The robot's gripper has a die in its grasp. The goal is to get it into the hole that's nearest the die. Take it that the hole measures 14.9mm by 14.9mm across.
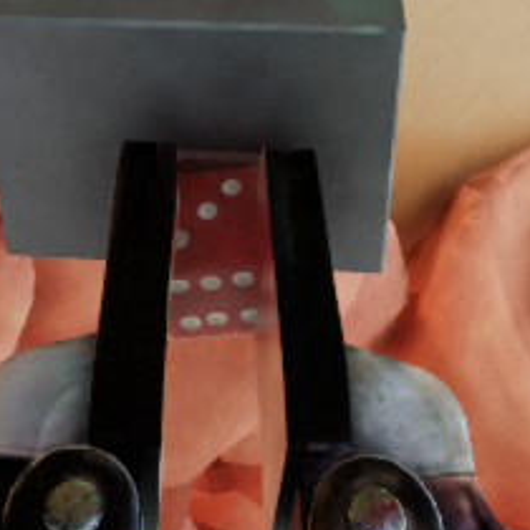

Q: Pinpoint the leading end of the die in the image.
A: [213, 206]
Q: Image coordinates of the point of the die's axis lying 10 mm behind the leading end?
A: [214, 272]
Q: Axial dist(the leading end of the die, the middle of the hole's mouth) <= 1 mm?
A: yes
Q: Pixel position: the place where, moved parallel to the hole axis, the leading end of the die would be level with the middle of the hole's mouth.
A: [213, 200]
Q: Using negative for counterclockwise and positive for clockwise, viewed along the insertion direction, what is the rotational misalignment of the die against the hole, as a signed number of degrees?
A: -7°
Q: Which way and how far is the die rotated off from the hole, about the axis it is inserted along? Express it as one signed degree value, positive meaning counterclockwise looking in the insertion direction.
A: +7°
